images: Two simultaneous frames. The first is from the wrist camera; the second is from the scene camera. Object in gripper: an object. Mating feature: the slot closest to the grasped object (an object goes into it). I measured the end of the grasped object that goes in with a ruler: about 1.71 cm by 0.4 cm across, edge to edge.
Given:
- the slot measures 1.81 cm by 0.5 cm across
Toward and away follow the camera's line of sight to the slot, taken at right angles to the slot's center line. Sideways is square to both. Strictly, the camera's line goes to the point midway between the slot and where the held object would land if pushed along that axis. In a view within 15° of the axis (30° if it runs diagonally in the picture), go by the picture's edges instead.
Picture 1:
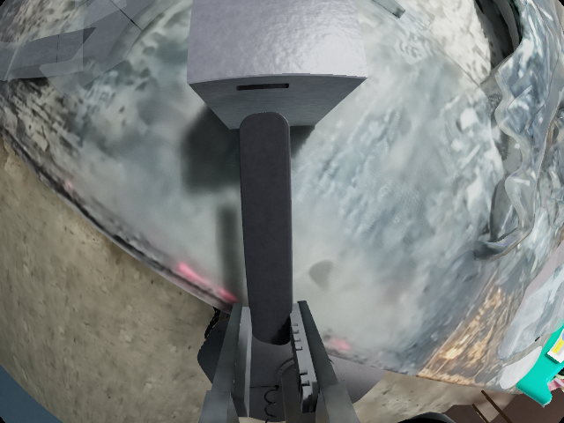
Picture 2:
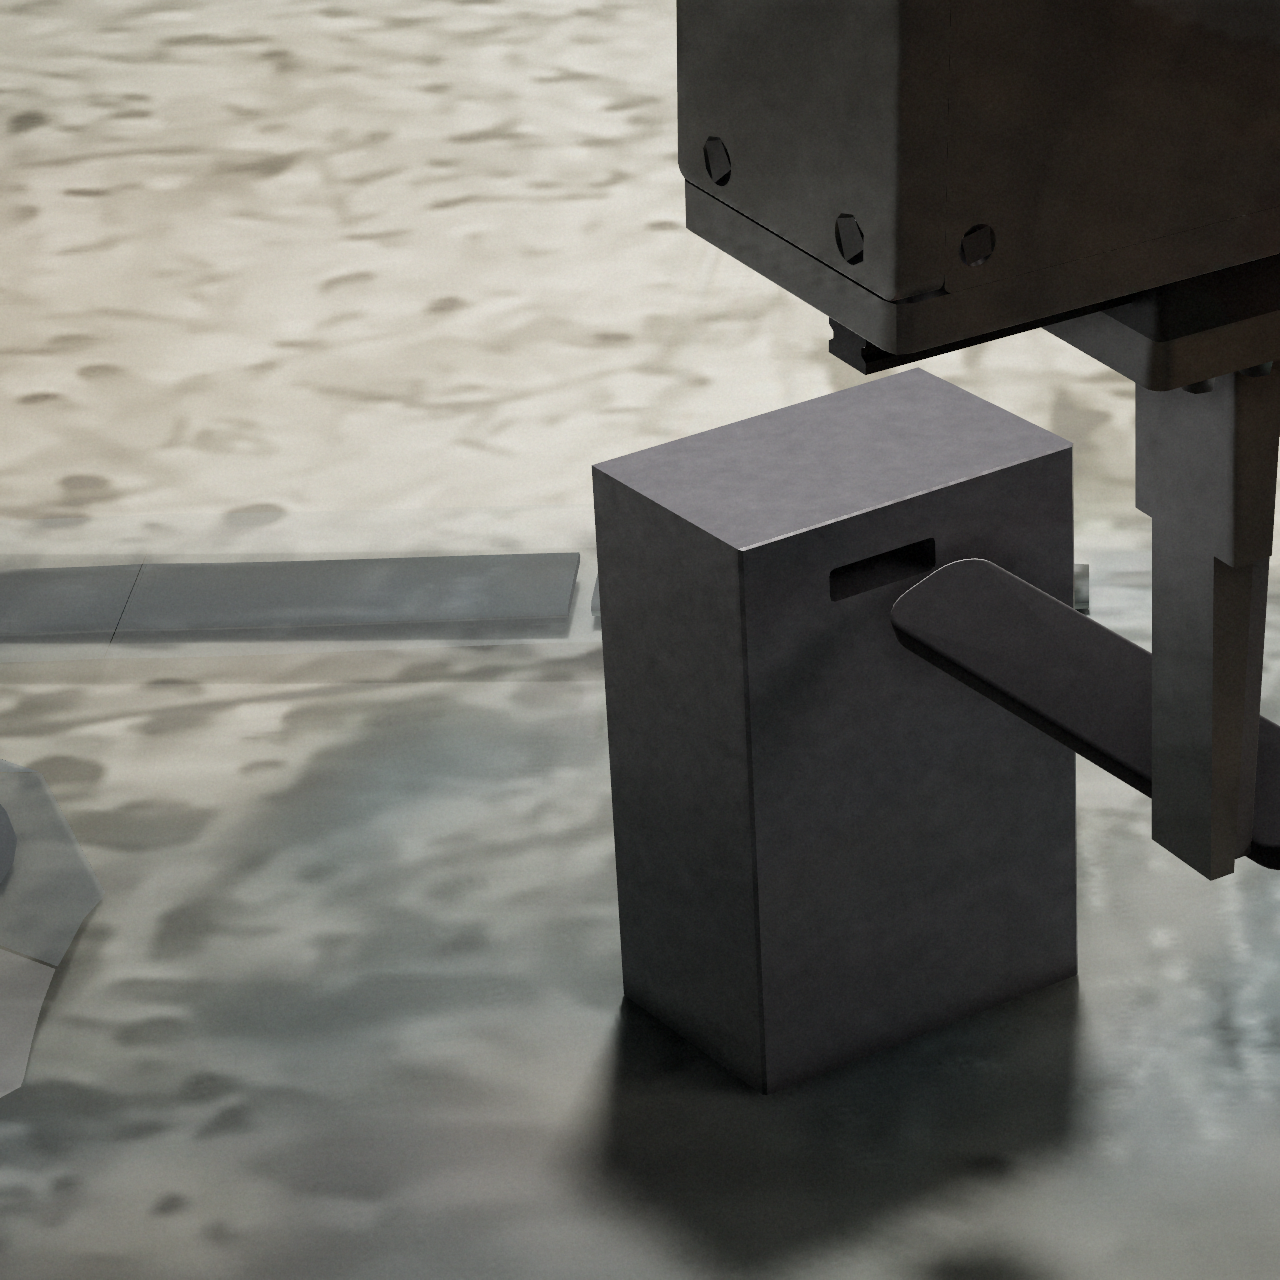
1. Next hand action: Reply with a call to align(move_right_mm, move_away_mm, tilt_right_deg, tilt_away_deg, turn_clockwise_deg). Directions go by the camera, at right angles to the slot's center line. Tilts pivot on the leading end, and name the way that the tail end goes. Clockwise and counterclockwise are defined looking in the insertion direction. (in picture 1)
align(0.0, 0.3, 2, 0, 19)

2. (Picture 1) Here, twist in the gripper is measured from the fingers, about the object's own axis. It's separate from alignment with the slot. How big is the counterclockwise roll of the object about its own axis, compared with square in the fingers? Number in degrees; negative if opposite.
20

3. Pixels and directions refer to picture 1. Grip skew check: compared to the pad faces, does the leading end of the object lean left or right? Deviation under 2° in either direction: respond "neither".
neither
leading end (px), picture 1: (263, 113)
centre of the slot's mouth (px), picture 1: (262, 86)
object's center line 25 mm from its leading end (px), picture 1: (265, 187)
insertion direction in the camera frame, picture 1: [-0.05, -0.98, -0.17]
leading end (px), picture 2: (924, 590)
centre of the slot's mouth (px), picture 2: (882, 569)
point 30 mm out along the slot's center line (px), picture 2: (1013, 642)
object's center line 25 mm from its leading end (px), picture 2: (1031, 654)
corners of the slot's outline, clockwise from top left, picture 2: (829, 570), (935, 536), (935, 568), (830, 603)
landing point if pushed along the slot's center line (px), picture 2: (882, 567)
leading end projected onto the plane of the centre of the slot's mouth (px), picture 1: (262, 86)

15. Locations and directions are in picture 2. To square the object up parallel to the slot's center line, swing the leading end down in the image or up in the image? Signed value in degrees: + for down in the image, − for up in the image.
1

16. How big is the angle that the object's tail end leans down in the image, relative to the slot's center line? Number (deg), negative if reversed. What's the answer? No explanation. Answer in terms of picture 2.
1
